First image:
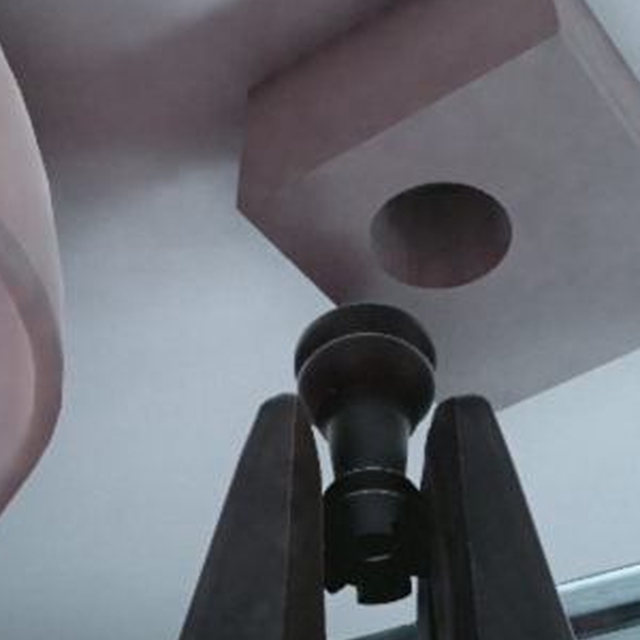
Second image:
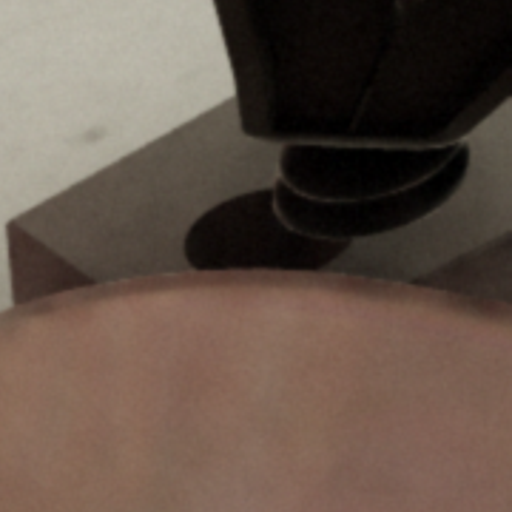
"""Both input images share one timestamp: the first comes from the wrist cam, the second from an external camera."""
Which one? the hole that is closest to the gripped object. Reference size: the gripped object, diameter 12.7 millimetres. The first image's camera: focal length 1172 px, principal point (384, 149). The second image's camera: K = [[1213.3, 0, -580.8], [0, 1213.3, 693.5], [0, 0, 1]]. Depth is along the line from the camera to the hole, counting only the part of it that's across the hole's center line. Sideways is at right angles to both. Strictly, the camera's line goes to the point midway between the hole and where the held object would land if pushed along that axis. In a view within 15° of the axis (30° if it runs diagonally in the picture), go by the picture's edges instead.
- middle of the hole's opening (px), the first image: (440, 237)
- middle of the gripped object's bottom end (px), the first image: (365, 352)
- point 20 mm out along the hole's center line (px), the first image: (457, 409)
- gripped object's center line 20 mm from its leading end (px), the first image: (372, 539)
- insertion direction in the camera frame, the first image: [-0.03, -0.62, 0.78]
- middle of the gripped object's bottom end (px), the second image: (366, 190)
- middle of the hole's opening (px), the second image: (268, 234)
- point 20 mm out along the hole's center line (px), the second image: (287, 31)
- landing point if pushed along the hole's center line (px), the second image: (353, 274)
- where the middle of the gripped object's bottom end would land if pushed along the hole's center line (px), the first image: (363, 284)
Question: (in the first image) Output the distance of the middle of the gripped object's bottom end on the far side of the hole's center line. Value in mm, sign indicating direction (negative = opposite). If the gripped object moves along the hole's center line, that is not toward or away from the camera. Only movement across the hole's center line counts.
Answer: 5.4
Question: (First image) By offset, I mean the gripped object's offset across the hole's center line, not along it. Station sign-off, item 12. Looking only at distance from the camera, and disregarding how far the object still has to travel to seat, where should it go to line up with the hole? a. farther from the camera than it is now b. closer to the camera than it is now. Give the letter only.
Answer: b
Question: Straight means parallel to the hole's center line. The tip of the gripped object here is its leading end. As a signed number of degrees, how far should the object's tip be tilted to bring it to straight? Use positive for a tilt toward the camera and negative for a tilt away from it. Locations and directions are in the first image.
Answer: +4°
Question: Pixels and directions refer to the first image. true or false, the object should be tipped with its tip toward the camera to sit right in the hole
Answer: true
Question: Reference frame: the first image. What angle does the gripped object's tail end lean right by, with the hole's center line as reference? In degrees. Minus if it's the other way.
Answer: 1
